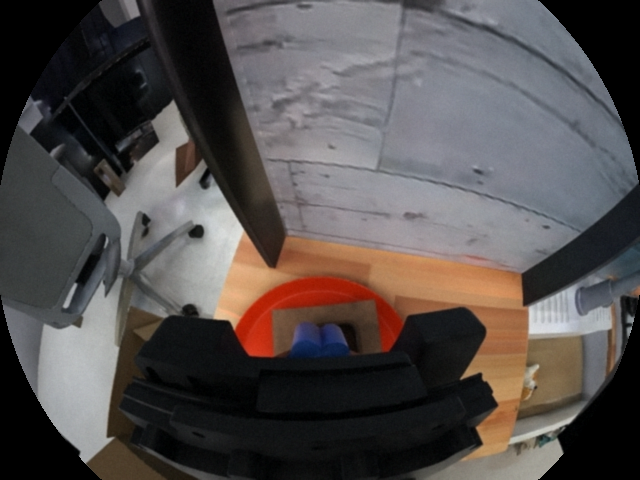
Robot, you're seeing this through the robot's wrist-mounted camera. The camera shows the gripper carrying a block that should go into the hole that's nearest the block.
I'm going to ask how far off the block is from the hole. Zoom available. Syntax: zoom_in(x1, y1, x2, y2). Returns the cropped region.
zoom_in(250, 260, 400, 410)
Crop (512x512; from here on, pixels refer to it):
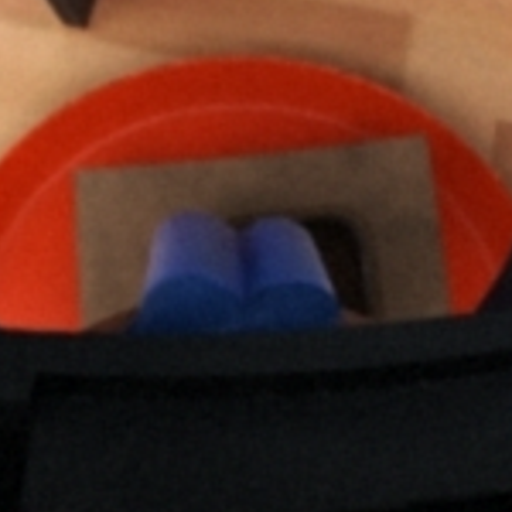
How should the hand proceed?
Swing the block's rear end 6 degrees left and 22 degrees up in the image, pivoting on its leading end. Roll it 11 degrees counterclockwise, as seen from its rear end. Move the block 15.0 mm right and 0.7 mm down in the image. Then slide it straight in.
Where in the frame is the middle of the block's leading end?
[230, 288]
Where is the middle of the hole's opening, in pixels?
[297, 289]
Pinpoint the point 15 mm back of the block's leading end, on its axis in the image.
[232, 314]
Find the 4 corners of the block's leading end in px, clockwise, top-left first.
[156, 206], [319, 219], [300, 361], [144, 349]
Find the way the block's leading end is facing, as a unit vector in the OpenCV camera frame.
[-0.04, 0.08, 1.00]
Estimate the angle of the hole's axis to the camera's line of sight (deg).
1
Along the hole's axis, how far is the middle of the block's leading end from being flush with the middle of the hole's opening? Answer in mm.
Hard to tell from nearly end-on: probably 16 to 37 mm. A side view would settle it.
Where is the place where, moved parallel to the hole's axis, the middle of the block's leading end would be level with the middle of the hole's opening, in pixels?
[236, 287]
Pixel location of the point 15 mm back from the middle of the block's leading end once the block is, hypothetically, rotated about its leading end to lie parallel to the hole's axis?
[224, 288]
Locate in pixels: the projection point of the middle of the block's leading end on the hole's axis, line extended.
[296, 290]
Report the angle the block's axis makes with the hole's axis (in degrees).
23
